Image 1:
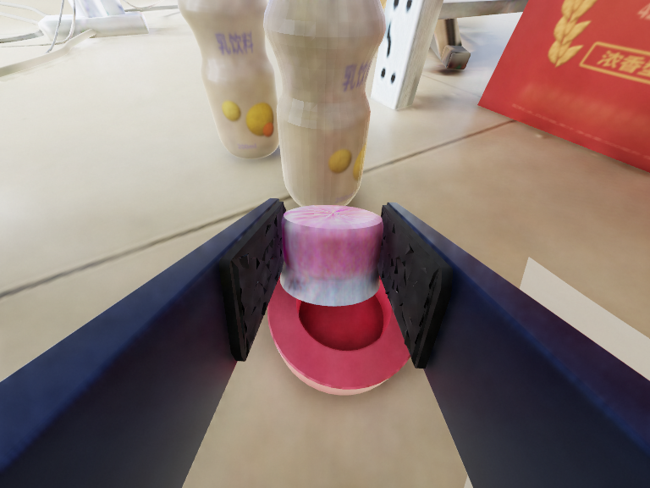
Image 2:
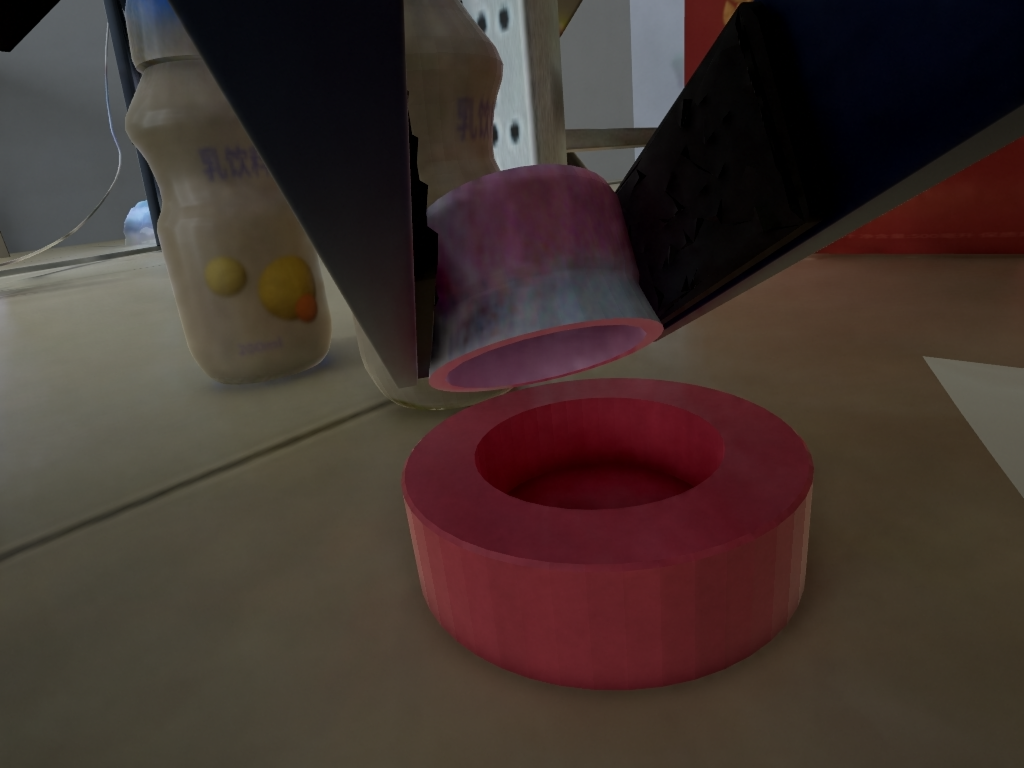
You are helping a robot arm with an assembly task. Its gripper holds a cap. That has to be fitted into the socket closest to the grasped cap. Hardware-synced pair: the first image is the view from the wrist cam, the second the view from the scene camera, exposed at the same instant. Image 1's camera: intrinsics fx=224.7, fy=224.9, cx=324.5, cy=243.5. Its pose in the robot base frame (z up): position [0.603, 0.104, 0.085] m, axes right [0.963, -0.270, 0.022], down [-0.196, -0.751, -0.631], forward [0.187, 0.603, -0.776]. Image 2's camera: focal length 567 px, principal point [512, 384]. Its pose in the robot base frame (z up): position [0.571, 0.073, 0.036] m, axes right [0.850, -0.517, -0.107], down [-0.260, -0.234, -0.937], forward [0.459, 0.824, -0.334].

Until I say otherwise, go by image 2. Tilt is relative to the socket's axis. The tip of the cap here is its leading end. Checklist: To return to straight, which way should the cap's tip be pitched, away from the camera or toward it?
The tip should be pitched 29.2° away from the camera.

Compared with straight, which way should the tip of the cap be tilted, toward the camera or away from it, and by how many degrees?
Away from the camera, 29.2°

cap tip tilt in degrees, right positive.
8.8

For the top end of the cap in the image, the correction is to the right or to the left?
right

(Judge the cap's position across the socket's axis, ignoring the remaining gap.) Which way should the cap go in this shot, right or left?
It should go right.

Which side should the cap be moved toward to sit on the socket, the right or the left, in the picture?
right

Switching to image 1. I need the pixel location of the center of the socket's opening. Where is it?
[343, 299]

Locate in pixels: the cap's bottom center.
[329, 276]

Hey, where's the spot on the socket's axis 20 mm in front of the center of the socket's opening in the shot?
[348, 276]

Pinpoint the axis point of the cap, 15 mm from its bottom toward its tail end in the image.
[331, 240]

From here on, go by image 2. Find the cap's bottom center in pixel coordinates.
[545, 360]

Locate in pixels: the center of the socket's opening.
[595, 442]

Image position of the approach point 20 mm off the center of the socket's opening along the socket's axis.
[587, 329]

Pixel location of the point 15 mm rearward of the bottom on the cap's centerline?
[525, 275]

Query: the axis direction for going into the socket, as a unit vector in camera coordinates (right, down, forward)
[0.11, 0.94, 0.33]

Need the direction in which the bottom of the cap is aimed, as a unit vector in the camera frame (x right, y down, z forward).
[0.21, 0.96, -0.18]

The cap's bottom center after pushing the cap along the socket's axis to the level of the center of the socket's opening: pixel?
[553, 444]

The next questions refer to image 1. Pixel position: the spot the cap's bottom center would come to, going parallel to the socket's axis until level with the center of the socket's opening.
[328, 294]
